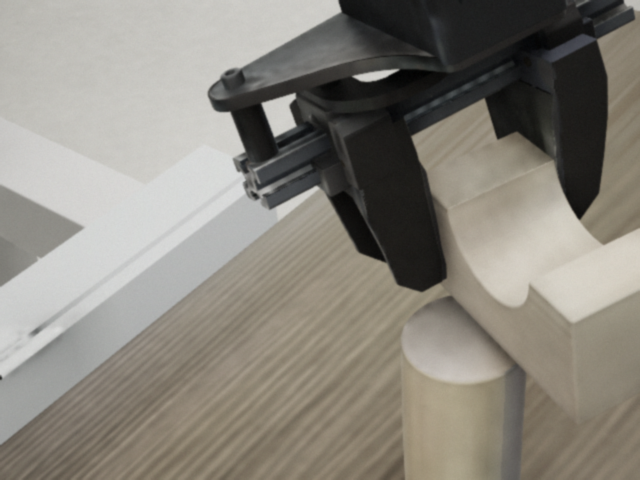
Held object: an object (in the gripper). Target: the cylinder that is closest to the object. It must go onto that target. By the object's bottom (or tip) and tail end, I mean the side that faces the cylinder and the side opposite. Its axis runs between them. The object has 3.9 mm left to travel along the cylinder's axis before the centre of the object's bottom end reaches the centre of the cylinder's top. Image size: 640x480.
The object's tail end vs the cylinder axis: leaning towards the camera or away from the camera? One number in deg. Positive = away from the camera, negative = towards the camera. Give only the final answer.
-0.9
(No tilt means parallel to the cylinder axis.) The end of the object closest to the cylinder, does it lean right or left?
It leans right.
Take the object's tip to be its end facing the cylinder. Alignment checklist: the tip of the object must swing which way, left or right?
left
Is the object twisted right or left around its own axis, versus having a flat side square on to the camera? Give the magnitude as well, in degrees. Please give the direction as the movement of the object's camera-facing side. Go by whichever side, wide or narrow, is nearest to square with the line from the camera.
right, 31.7°
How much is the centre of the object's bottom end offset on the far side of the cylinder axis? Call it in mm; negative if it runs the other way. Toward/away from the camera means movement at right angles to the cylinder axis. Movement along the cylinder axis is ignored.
+3.2
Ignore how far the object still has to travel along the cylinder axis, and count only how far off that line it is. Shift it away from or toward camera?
Toward
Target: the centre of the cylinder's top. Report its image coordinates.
(464, 334)
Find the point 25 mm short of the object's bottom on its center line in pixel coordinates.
(542, 231)
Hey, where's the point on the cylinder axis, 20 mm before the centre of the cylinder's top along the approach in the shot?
(463, 268)
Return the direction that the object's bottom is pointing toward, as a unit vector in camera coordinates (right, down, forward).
[0.18, 0.77, 0.61]
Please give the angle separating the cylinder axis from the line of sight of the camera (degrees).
46.8°
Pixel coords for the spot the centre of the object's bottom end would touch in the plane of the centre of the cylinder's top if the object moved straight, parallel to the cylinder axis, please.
(548, 328)
